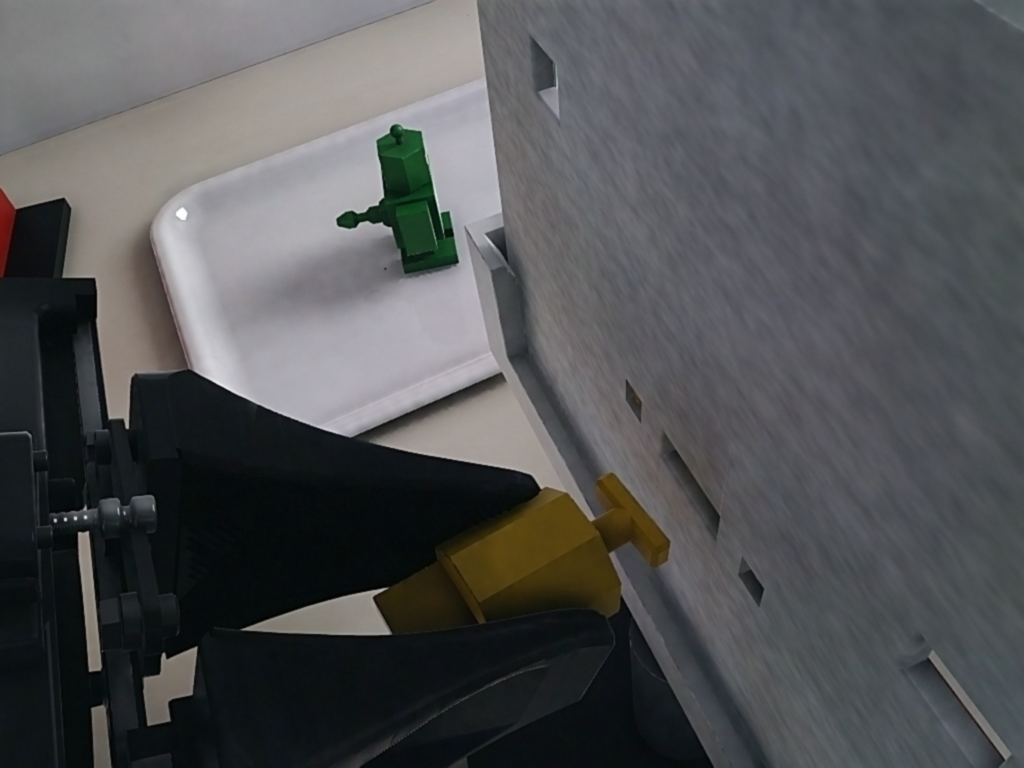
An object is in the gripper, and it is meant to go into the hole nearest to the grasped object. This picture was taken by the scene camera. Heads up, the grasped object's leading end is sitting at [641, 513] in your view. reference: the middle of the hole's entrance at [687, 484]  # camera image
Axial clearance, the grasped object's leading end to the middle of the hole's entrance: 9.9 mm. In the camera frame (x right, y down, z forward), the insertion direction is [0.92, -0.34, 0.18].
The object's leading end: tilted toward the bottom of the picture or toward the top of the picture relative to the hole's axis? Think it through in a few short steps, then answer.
Leading end at [641, 513]
30 mm back along its center line: [509, 589]
If it were straight, that would be at [498, 571]
The difference has a component of 20.7 px toward the bottom of the picture
At about 5.44 px/mm, that's 20.7 / 5.44 = 3.8 mm
Its tail end leans asin(3.8 / 30) = 7° that way, so its leading end points toward the top of the picture
Final answer: Up
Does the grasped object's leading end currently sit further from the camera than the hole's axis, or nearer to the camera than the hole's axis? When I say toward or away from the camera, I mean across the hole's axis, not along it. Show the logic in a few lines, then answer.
Leading end at [641, 513], hole at [687, 484]
Gap along the axis ≈ 9.9 mm
Pushed straight in, it lands at [686, 495]
Its miss has a component of 5.3 px further from the camera
Scale that way ≈ 1.6 px/mm
Offset = 5.3 / 1.6 = 3.3 mm
Final answer: Further
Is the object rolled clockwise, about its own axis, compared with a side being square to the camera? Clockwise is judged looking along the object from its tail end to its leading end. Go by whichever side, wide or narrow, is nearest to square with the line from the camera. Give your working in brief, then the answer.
Across its leading end, its midline runs from [611, 477] to [672, 551]
Square to the camera, that would run from [615, 469] to [668, 559]
So it's rolled about 25° anticlockwise
Final answer: No
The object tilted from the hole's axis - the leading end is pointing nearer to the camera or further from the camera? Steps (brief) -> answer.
If it were straight, the object would be seen about 75° from end-on
It's seen about 70° from end-on
Its tail end leans 75 - 70 = 5° nearer to the camera, so its leading end points further from the camera
Final answer: Further
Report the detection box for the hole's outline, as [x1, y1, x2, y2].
[660, 430, 717, 539]
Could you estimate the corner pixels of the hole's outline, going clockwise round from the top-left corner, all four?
[661, 430], [717, 515], [713, 539], [660, 456]
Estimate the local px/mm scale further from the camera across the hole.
1.6
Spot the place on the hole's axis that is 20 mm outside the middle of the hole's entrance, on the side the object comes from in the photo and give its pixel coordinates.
[593, 521]
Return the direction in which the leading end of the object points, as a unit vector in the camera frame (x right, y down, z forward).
[0.86, -0.43, 0.30]
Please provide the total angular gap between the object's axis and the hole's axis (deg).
9°
